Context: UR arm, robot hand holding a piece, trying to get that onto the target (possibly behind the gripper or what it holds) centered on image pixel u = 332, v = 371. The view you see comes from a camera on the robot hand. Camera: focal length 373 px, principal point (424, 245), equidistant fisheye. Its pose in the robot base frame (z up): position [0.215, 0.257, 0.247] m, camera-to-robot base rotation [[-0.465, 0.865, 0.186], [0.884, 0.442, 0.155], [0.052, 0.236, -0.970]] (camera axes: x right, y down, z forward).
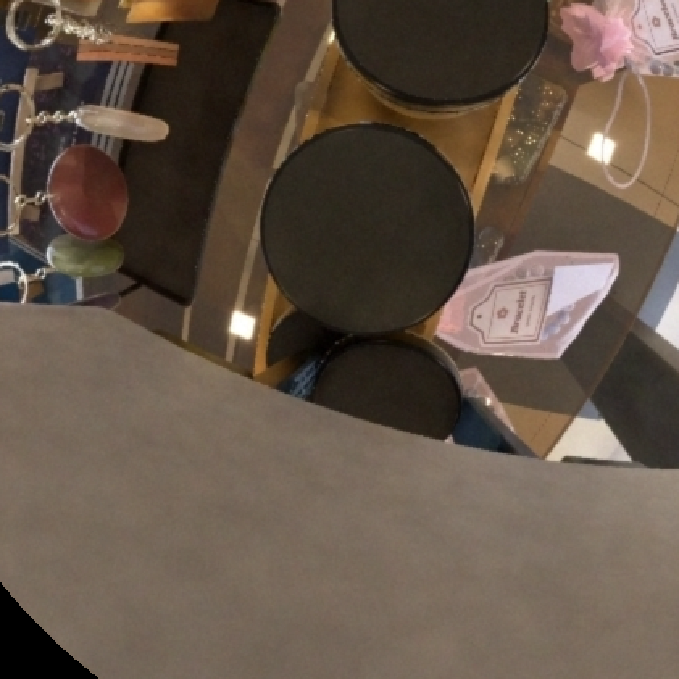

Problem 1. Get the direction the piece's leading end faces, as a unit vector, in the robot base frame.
[0.00, 0.07, -1.00]

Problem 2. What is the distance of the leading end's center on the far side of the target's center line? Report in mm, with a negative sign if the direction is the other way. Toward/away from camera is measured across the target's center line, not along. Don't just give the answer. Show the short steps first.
Leading end at (388, 394), target at (332, 371)
Gap along the axis ≈ 4.1 mm
Pushed straight on, it lands at (388, 388)
Its miss has a component of 6.7 px to the far side
Scale that way ≈ 1.75 px/mm
Offset = 6.7 / 1.75 = 3.8 mm
Answer: 3.8

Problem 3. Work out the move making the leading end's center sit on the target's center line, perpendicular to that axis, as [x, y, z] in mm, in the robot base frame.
[3.3, -26.6, 0.0]

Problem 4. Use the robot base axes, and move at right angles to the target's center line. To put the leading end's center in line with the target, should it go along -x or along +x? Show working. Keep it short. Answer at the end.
Move right ≈ -26.5 mm, along [-0.27, 0.96, 0.00]
Move to the far side ≈ -3.8 mm, along [0.96, 0.27, 0.00]
x: -26.5 × -0.27 + -3.8 × 0.96 = 3.5 mm
Answer: +x
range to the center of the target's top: 17.4 cm
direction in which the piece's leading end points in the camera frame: [0.01, -0.20, 0.98]
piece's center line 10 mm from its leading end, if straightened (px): (387, 407)
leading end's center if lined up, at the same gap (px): (331, 376)
